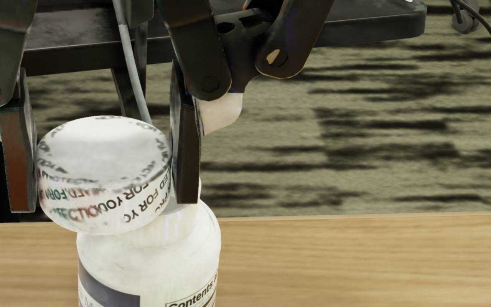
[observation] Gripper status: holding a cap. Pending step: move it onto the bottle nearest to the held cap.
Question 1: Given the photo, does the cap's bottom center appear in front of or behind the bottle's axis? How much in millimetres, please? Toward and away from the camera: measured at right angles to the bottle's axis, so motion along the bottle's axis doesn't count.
11.1 mm in front
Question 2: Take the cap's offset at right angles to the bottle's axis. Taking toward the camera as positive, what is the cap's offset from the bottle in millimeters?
11.1 mm
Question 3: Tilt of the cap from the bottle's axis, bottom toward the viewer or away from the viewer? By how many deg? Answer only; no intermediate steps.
5° toward
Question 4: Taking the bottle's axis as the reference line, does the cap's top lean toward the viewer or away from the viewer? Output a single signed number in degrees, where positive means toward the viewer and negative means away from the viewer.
-5
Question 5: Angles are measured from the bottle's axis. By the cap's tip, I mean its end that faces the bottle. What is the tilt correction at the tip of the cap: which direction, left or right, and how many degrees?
Left, 2°
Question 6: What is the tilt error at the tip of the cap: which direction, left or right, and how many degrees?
Right, 2°
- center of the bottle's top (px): x=151, y=182
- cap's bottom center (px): x=105, y=198
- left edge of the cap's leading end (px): x=39, y=198
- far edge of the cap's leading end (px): x=107, y=161
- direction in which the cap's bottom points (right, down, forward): [-0.05, 0.83, 0.55]
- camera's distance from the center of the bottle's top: 31.1 cm
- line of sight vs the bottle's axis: 50°
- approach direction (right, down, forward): [-0.08, 0.79, 0.61]
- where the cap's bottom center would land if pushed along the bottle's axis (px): x=105, y=206
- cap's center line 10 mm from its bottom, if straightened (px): x=105, y=171
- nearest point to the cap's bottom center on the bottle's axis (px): x=151, y=174
